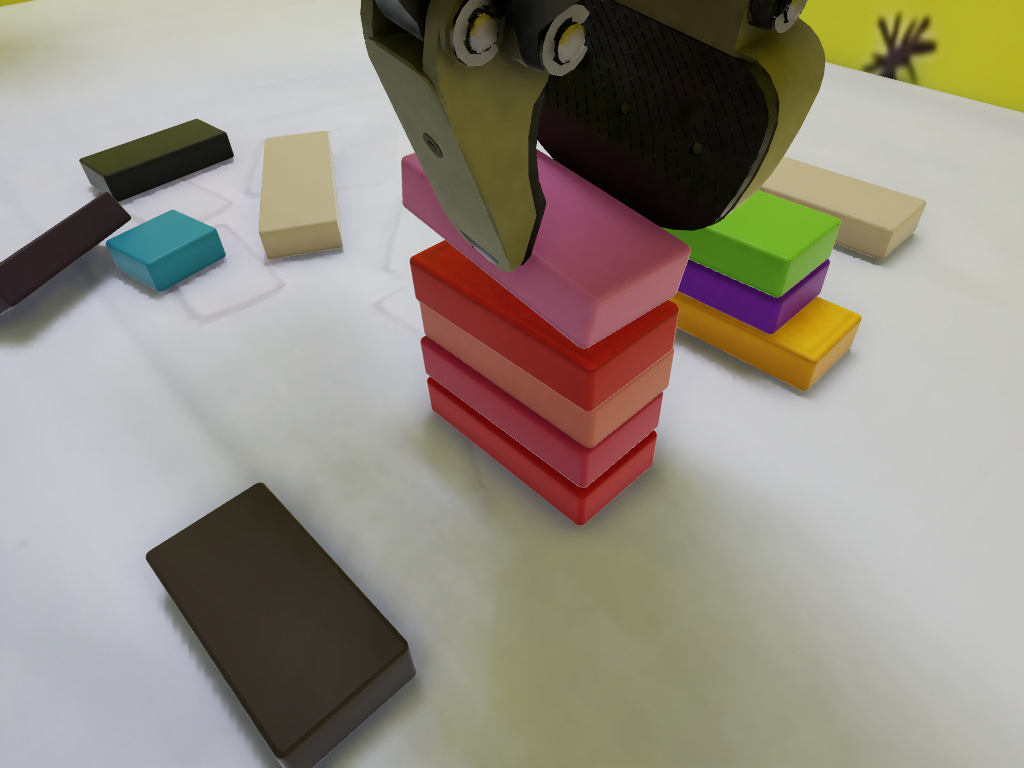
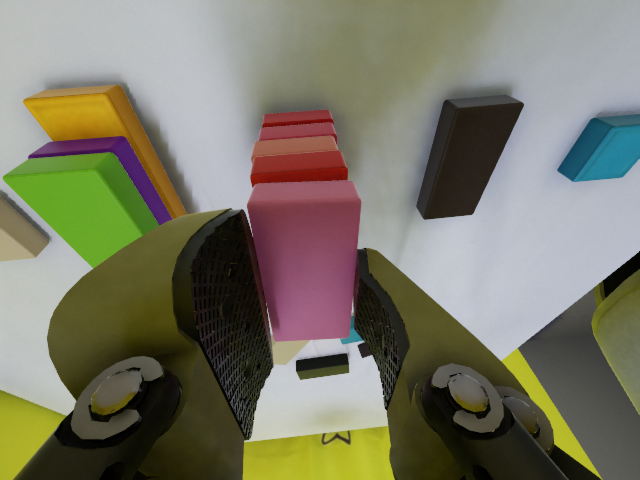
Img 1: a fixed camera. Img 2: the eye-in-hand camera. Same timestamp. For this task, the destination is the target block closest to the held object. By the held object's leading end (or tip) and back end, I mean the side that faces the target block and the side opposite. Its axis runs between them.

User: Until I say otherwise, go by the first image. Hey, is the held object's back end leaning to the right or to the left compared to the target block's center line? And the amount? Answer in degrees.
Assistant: 7.7° right

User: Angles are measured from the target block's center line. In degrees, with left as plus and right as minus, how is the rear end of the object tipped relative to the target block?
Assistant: -7.7°

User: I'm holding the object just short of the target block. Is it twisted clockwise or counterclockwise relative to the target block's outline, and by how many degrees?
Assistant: Clockwise, 1.8 degrees.

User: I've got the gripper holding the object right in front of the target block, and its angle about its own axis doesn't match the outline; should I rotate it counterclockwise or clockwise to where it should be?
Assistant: Rotate it 1.8° counterclockwise.

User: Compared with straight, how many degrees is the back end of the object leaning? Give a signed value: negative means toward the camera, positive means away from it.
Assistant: -4.3°
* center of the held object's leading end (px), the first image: (532, 249)
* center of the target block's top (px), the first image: (536, 279)
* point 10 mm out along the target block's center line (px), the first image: (535, 240)
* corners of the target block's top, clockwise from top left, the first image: (404, 256), (495, 211), (684, 304), (590, 371)
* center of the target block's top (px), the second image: (306, 243)
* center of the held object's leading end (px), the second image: (308, 260)
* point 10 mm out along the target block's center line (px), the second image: (308, 263)
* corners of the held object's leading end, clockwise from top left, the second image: (253, 182), (354, 178), (345, 312), (276, 315)
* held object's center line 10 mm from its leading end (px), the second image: (308, 280)
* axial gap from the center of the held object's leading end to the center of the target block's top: 7.7 mm
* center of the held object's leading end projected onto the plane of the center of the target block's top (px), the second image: (306, 244)
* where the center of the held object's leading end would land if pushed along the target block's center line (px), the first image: (533, 278)

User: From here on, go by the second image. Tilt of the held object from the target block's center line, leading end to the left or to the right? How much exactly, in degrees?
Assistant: 2.6° right

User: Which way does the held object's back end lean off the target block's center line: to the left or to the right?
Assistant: left
